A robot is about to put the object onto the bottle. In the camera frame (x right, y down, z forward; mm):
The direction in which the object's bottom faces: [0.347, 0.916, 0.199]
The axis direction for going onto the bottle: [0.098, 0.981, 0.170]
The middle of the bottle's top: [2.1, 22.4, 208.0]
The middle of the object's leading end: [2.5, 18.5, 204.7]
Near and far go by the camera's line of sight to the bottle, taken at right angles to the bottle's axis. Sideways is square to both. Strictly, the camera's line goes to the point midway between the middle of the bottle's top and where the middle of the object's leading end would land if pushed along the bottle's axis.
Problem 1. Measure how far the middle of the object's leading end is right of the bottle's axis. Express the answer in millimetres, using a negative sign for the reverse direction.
1

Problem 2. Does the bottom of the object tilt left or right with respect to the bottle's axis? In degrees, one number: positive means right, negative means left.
15

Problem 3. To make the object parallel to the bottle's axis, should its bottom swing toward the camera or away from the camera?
toward

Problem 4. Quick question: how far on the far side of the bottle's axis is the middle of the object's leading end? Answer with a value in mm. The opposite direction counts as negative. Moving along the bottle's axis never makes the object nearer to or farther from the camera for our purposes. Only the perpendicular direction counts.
-3
